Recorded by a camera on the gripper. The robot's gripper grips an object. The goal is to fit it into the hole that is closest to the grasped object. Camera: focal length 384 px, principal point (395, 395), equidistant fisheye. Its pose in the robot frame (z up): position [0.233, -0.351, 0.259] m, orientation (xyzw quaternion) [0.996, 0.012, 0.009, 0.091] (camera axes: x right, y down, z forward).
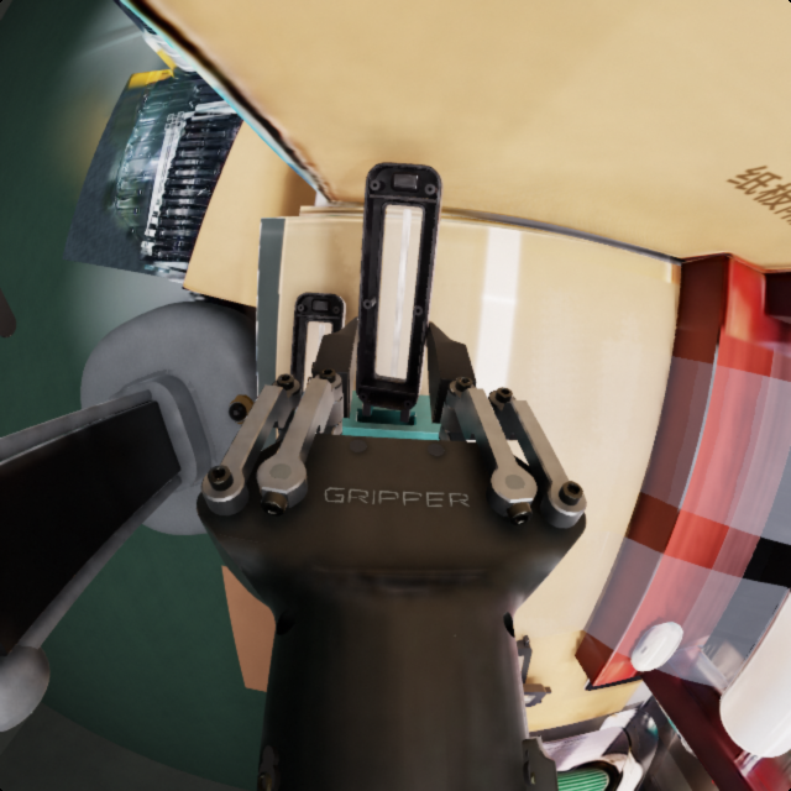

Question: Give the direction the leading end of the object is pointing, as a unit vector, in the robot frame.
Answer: [-0.05, -0.94, -0.34]
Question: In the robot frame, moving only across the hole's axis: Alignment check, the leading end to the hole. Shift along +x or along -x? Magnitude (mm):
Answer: 0 mm
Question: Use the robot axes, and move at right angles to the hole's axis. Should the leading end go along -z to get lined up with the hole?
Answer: yes
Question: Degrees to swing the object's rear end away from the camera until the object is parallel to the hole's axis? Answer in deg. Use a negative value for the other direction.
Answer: -0.2
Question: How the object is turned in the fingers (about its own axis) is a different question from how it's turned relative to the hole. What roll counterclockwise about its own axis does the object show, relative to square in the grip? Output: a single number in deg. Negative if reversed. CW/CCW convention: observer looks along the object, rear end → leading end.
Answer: -11.7
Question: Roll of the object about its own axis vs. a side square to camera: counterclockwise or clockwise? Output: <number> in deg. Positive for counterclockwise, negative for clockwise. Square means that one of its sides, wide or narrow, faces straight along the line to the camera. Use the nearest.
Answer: -9.4
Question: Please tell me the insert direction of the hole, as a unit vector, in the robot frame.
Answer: [-0.04, -0.94, -0.34]
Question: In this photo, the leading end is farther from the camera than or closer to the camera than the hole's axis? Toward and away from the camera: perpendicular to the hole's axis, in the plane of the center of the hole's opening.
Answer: closer
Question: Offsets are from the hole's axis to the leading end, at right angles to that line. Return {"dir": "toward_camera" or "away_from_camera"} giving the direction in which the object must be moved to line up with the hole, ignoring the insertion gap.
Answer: {"dir": "away_from_camera"}
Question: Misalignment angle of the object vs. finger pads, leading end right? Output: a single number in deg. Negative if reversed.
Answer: +0.1
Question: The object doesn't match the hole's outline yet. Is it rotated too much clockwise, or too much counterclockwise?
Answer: It's rotated too much clockwise.
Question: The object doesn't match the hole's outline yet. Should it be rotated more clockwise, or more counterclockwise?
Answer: It should be rotated more counterclockwise.
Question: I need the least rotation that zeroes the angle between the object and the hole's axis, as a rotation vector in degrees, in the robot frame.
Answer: [0, 0, 0]
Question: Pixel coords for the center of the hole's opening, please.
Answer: (386, 417)
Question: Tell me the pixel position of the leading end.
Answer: (386, 415)
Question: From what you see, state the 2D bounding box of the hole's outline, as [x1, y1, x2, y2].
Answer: [355, 408, 416, 425]
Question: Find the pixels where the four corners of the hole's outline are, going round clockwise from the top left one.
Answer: (357, 408), (415, 412), (416, 425), (355, 422)
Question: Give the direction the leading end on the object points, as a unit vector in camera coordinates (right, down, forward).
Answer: [-0.08, 0.86, 0.50]
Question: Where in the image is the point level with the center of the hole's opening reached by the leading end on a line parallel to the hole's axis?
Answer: (385, 422)
